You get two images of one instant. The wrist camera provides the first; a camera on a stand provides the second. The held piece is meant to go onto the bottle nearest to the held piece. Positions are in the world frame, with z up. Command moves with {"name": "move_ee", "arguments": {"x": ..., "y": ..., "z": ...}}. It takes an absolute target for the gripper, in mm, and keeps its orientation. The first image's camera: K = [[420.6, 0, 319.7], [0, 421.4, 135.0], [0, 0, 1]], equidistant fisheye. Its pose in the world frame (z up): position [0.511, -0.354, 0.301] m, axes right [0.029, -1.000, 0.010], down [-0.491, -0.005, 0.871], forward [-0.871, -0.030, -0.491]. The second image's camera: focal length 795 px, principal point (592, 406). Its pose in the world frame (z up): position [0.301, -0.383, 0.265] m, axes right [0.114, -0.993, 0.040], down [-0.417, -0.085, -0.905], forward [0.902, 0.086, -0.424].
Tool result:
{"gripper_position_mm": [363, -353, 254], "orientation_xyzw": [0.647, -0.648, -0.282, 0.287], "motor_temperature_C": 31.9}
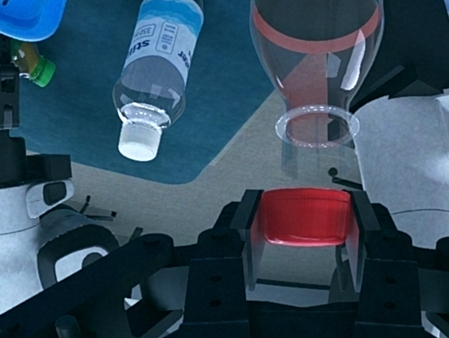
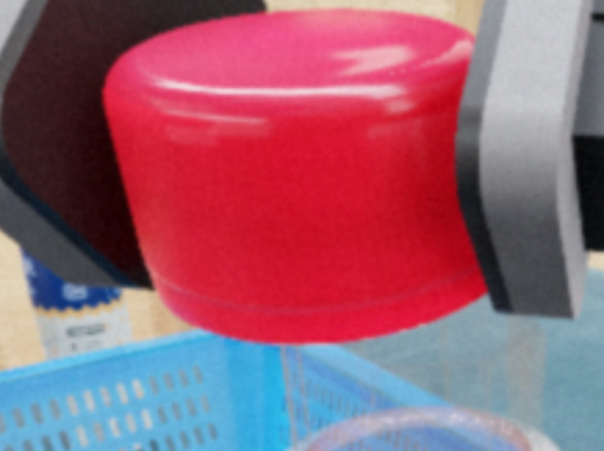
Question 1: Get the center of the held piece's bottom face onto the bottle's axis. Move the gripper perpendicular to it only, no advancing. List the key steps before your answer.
Now at [363, -353, 254]
Move by [4, -4, 0]
x: 363 + 4 = 367
y: -353 - 4 = -357
z: 254 + 0 = 254
Answer: {"name": "move_ee", "arguments": {"x": 367, "y": -357, "z": 254}}
